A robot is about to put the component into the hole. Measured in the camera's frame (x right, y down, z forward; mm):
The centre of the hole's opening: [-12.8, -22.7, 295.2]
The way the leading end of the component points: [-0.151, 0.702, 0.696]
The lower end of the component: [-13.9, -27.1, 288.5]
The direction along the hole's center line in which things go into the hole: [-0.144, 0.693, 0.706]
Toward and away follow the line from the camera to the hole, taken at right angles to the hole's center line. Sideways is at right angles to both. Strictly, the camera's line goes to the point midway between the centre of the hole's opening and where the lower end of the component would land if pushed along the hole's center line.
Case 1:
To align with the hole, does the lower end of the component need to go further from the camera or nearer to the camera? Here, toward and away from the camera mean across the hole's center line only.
Further

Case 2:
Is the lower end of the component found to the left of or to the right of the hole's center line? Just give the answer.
Left

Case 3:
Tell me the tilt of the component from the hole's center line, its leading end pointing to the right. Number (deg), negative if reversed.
0

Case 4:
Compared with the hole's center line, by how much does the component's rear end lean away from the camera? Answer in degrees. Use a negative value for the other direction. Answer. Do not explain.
1
